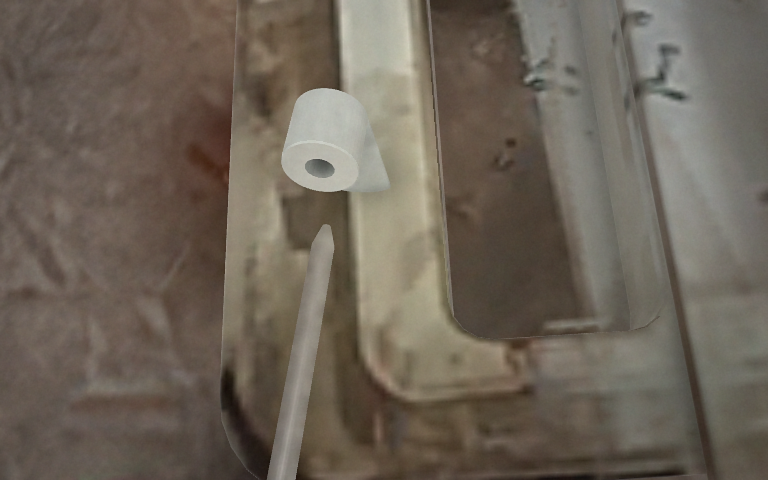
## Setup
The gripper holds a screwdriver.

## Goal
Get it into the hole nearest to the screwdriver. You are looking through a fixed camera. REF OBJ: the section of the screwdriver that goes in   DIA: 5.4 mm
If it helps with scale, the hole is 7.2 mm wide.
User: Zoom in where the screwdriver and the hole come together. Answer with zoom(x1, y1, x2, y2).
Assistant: zoom(230, 80, 500, 350)
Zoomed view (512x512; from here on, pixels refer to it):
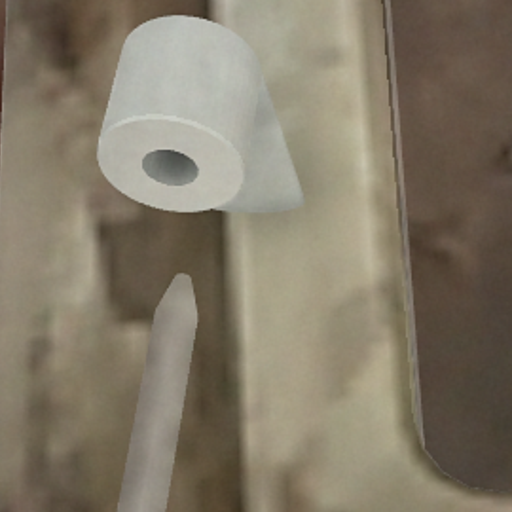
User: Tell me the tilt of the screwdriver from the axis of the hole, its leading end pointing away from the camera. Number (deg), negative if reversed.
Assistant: 0
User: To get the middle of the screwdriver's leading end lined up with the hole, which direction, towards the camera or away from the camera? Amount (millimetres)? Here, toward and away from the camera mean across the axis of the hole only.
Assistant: 7.7 mm towards
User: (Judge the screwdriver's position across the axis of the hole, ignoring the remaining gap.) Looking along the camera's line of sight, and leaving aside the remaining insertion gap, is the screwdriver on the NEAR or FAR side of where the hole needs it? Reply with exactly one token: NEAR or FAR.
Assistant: FAR
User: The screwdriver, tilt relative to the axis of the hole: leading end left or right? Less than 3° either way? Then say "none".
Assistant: none
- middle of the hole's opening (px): (170, 168)
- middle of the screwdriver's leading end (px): (183, 274)
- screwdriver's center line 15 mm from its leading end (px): (164, 379)
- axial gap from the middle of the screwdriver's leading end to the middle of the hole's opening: 10.1 mm
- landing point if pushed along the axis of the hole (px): (196, 210)
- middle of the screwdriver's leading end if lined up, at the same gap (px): (156, 234)
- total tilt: 0°
